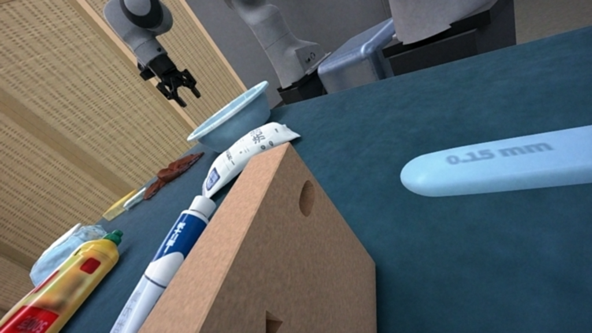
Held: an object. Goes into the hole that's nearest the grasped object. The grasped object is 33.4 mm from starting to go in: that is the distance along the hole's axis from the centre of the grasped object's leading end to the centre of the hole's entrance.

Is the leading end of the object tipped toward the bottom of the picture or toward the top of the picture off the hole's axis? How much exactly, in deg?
7 degrees up
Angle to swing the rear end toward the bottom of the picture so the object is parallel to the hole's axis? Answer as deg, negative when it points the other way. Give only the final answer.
-7
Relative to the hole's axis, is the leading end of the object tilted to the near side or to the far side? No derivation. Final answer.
Near side
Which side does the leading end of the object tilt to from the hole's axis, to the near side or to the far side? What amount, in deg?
7 degrees to the near side
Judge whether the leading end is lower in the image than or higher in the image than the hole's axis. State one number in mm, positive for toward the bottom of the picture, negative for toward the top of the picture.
0
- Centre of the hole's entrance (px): [307, 197]
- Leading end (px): [400, 178]
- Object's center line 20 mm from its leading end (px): [484, 168]
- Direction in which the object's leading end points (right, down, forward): [-0.89, 0.15, 0.43]
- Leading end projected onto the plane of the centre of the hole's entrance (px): [307, 198]
